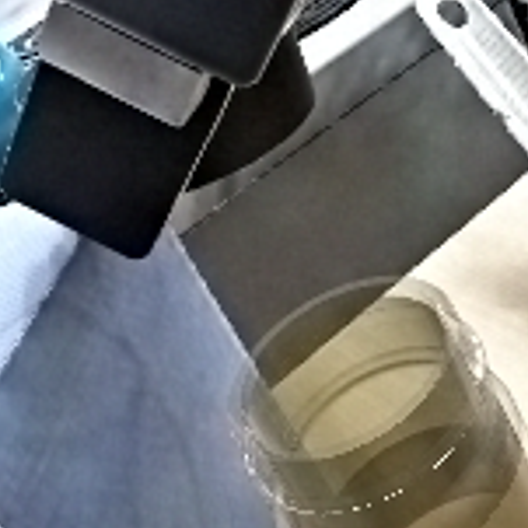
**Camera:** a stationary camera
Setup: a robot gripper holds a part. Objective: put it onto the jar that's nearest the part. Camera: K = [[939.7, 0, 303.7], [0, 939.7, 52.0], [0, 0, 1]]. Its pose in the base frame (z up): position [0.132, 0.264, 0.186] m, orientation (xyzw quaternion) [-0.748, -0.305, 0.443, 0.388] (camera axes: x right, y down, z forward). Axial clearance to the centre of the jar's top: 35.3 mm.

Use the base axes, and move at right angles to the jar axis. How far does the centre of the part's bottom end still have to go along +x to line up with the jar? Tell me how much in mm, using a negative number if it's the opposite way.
+19
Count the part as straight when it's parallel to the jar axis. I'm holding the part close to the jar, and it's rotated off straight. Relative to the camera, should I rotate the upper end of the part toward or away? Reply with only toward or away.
away
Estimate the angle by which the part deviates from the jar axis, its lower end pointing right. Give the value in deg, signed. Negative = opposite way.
-8
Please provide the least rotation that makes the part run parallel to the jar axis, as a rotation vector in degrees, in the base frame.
[7, -4, 0]
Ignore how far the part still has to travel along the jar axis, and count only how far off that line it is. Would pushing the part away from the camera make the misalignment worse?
Yes
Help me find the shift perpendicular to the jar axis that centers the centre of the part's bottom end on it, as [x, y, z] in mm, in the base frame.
[18.8, 0.2, 0.0]
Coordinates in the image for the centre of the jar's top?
(340, 359)
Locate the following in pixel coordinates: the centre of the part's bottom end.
(184, 133)
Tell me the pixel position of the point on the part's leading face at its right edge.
(310, 82)
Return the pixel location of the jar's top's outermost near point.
(383, 434)
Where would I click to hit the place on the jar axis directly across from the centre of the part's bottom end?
(229, 159)
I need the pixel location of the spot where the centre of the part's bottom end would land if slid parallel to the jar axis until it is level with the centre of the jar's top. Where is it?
(286, 313)
